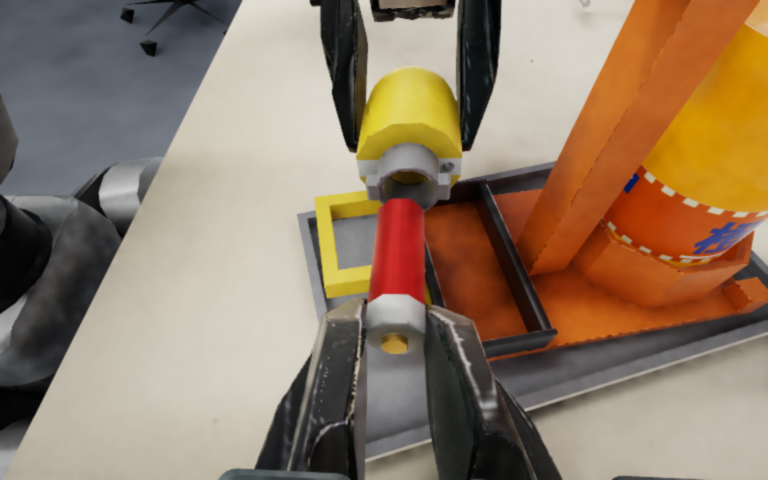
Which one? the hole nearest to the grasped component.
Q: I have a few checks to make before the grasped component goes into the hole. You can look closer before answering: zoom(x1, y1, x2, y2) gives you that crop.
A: zoom(280, 110, 540, 370)
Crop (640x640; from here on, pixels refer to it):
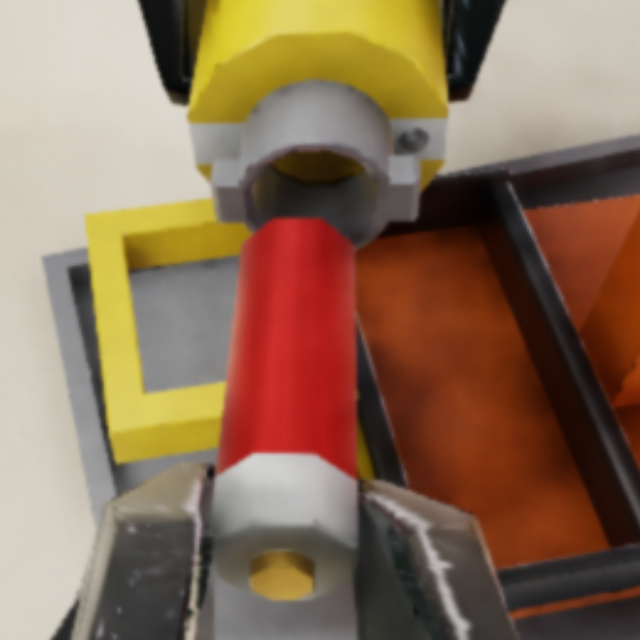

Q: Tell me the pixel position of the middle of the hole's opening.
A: (315, 203)

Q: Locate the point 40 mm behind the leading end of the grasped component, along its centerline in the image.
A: (284, 530)

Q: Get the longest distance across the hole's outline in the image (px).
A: 133 px

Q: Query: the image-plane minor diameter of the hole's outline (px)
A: 97 px

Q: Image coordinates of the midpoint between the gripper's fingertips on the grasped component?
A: (281, 497)

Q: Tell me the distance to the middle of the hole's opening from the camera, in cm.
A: 12.4 cm

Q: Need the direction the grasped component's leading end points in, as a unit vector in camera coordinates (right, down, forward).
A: [0.06, -0.71, 0.70]

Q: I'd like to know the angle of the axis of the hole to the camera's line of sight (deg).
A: 43°

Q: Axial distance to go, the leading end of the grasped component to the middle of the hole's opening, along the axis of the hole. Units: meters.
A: 0.005 m

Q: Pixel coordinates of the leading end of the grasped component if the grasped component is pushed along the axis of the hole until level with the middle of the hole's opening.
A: (299, 231)

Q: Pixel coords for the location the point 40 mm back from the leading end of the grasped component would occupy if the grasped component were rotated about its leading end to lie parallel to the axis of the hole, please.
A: (282, 546)

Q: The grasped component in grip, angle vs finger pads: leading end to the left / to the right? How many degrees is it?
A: Right, 2°

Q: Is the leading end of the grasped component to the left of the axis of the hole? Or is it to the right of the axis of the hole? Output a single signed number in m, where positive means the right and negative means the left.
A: -0.002

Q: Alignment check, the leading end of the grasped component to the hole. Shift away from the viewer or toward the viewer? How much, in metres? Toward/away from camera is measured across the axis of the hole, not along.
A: Toward, 0.005 m

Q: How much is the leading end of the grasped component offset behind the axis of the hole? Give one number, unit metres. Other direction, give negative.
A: 0.005

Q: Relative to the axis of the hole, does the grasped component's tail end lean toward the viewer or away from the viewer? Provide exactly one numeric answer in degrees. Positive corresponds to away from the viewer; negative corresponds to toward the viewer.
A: -5

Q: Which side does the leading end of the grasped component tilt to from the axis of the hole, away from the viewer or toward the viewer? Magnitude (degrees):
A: Away, 5°
